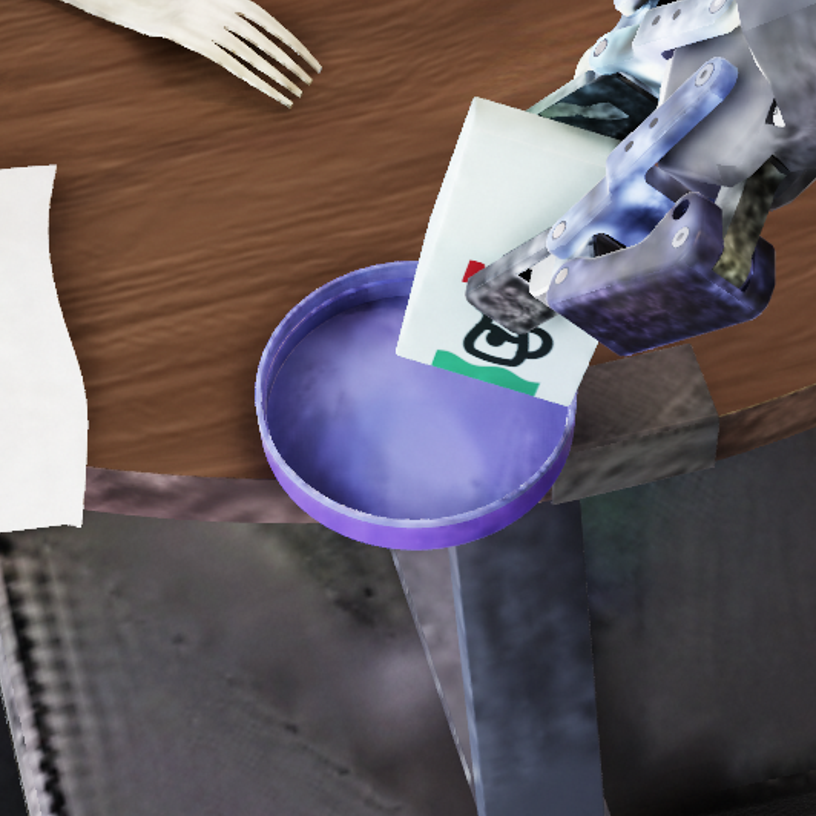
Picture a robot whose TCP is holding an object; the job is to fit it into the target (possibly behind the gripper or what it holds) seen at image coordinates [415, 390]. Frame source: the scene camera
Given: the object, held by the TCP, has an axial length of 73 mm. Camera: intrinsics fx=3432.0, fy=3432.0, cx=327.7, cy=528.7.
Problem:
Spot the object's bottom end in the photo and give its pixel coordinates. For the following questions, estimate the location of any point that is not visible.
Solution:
(498, 312)
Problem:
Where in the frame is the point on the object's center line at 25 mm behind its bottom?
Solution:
(519, 259)
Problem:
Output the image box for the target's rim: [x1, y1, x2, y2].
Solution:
[259, 266, 570, 518]
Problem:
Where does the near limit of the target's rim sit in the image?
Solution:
(414, 522)
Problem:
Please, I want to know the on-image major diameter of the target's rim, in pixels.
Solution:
311
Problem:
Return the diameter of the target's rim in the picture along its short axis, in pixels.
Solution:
252
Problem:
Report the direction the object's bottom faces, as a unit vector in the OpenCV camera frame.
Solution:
[-0.19, 0.53, 0.83]
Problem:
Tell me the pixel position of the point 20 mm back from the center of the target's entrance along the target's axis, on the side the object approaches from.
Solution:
(414, 350)
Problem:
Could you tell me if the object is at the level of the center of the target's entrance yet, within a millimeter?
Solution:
No
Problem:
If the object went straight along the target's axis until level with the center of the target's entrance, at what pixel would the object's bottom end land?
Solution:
(497, 391)
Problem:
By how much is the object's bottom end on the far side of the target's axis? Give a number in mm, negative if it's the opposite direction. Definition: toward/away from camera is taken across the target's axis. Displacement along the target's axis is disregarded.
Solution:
-0.6
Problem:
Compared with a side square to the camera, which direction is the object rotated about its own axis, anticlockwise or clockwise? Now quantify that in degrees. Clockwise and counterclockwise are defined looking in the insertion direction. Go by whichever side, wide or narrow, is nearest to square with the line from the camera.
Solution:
6° anticlockwise
